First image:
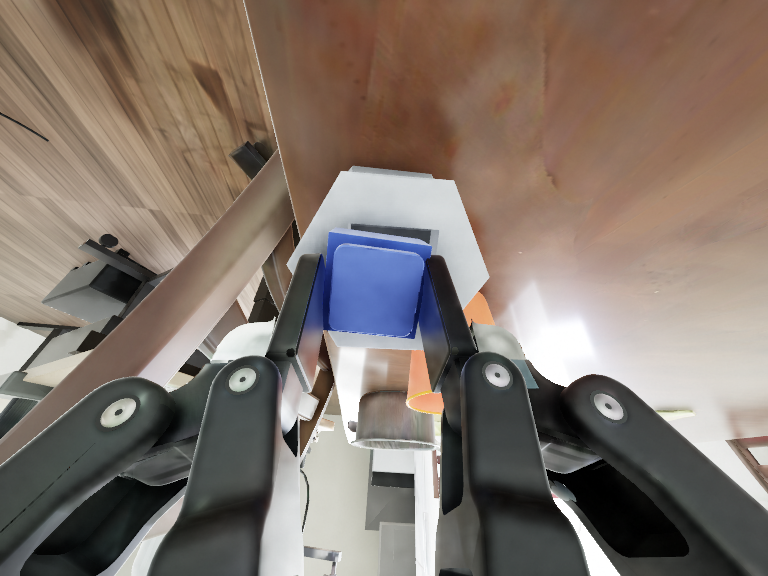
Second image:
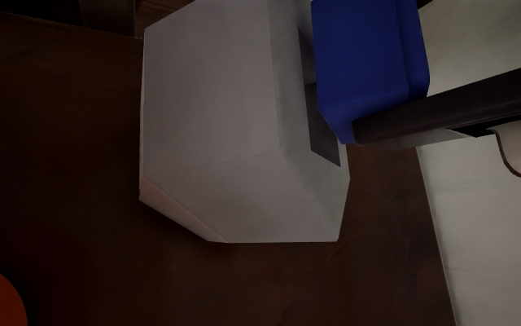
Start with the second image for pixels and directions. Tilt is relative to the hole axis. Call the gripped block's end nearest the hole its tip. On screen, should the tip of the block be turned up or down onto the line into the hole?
down
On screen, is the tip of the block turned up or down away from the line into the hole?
up
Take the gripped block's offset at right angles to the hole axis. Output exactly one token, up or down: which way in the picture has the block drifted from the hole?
up
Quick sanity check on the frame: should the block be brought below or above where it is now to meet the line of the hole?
Below
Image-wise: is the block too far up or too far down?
Too far up
